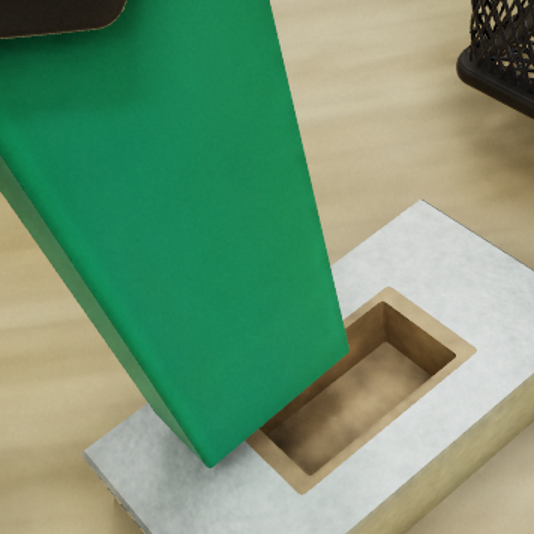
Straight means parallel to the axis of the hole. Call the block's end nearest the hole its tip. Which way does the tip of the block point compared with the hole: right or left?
Right
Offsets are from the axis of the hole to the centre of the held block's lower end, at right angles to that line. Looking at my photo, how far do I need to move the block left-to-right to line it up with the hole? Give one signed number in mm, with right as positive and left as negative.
+14.6 mm
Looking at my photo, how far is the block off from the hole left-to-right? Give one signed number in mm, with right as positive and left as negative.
-14.6 mm
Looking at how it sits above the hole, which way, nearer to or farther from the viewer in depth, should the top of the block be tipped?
Away from the viewer
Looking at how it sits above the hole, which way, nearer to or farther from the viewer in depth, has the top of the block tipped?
Toward the viewer
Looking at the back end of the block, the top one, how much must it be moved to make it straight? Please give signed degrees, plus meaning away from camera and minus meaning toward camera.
+1.7°
